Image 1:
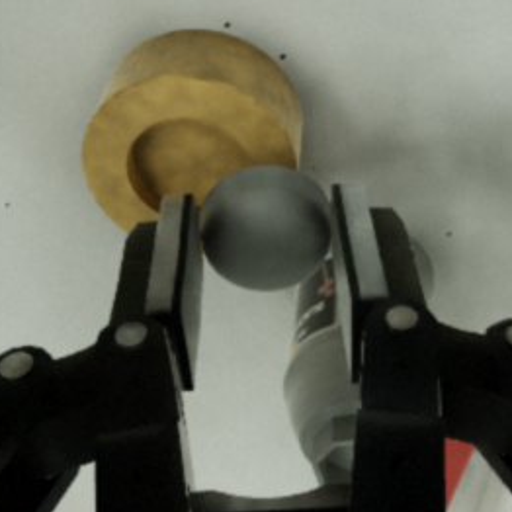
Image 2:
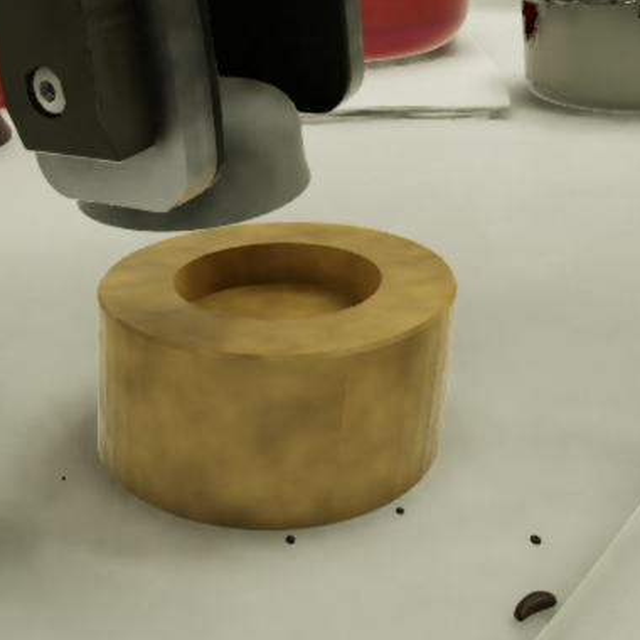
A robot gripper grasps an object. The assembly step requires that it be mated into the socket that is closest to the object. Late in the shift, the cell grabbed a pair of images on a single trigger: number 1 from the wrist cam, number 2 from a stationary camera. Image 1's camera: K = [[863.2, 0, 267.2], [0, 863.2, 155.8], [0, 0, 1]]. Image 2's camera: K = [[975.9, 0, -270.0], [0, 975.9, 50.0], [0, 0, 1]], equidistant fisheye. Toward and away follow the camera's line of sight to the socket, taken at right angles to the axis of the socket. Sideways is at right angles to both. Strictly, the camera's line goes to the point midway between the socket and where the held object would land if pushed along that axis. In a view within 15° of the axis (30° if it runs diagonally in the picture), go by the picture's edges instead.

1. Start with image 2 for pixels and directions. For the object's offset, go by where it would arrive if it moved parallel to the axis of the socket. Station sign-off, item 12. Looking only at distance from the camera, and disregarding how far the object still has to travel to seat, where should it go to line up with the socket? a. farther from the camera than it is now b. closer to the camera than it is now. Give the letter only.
a
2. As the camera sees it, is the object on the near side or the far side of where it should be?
the near side
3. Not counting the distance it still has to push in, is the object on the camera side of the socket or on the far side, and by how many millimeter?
On the camera side, 16.6 mm.
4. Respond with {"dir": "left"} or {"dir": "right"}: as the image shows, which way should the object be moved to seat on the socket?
{"dir": "right"}
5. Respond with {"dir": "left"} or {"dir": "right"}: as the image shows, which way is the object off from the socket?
{"dir": "left"}
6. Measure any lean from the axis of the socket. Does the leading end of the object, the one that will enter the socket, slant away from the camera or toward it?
away
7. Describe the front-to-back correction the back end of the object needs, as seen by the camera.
Leaning away from the camera
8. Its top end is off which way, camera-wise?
Toward the camera.
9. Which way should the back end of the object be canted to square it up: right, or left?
It should be canted right.
